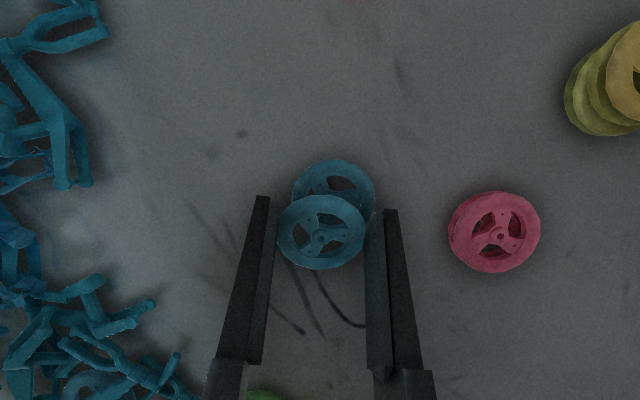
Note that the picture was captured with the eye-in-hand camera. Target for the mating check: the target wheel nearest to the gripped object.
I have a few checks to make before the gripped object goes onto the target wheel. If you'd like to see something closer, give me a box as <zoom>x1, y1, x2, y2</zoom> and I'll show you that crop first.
<zoom>220, 80, 430, 290</zoom>
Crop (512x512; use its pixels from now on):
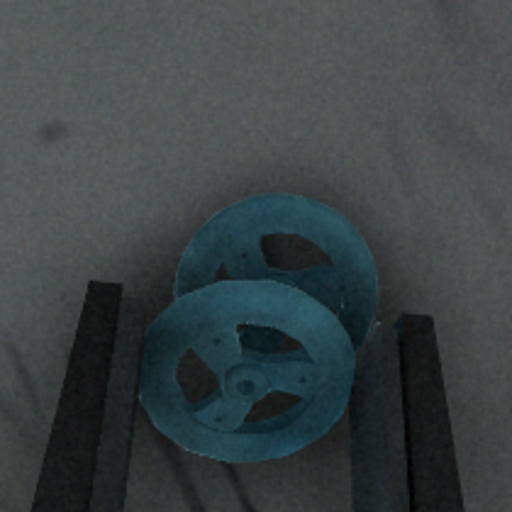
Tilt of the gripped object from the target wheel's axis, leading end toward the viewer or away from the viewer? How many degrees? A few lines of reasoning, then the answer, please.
If it were straight, the gripped object would be seen about 20° from end-on
It's seen about 38° from end-on
Its back end leans 38 - 20 = 18° away from the viewer, so its leading end points toward the viewer
=> Toward, 18°
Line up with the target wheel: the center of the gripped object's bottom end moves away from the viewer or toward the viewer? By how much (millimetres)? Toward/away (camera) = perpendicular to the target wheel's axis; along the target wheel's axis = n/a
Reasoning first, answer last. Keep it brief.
Leading end at [244, 365], target wheel at [278, 299]
Gap along the axis ≈ 6.6 mm
Pushed straight on, it lands at [244, 349]
Its miss has a component of 46.2 px away from the viewer
Scale that way ≈ 6.42 px/mm
Offset = 46.2 / 6.42 = 7.2 mm
=> Toward, 7.2 mm
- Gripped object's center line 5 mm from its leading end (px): [245, 387]
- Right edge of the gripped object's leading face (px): [351, 354]
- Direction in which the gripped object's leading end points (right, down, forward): [-0.03, -0.53, 0.85]
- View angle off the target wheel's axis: 16°
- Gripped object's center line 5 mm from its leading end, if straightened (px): [245, 378]
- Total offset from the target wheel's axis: 9.2 mm
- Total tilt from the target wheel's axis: 17°
